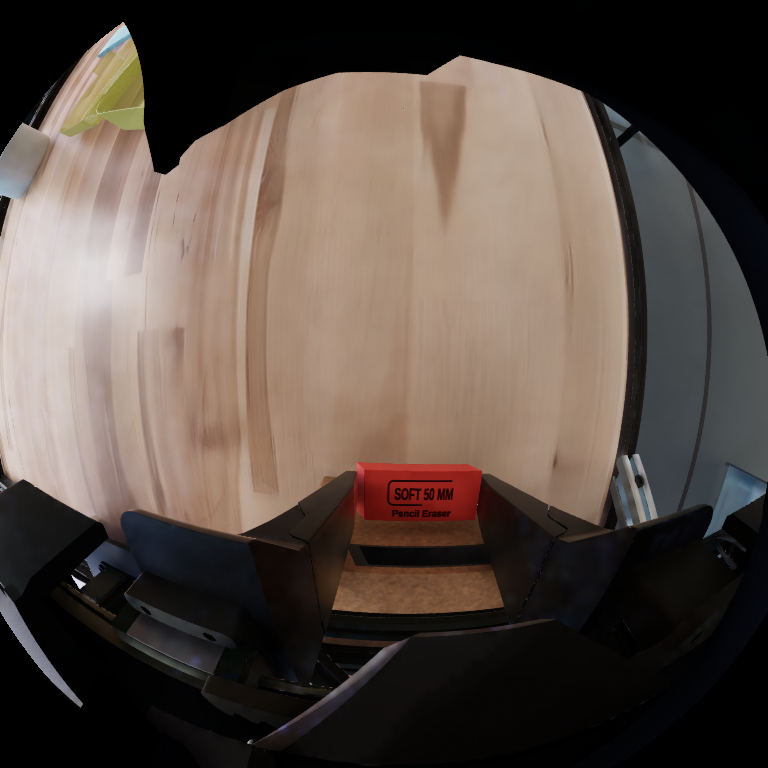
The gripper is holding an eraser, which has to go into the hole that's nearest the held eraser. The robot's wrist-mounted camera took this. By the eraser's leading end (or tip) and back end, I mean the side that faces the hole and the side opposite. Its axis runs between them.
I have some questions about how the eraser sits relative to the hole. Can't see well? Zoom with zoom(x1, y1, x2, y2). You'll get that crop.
zoom(260, 400, 550, 690)
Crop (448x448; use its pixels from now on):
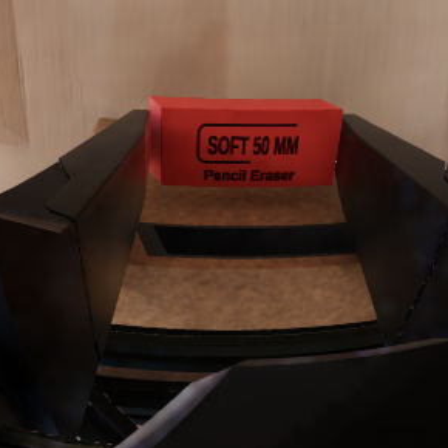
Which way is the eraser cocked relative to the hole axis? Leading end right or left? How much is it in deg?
0°
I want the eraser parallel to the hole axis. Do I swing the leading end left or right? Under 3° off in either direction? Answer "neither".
neither
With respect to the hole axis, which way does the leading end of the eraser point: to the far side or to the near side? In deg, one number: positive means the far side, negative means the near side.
1
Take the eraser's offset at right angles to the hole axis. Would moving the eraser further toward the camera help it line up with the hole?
Yes
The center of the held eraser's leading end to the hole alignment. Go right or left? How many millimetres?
5.5 mm right
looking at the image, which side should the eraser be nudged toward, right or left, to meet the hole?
right
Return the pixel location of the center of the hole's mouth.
(257, 241)
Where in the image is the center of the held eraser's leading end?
(239, 180)
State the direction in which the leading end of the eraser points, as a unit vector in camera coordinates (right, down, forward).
[-0.03, 0.99, 0.13]
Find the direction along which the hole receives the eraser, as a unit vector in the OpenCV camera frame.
[-0.03, 0.99, 0.11]
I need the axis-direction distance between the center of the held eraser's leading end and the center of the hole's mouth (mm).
8.6
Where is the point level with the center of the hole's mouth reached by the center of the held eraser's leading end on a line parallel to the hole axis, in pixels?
(237, 209)
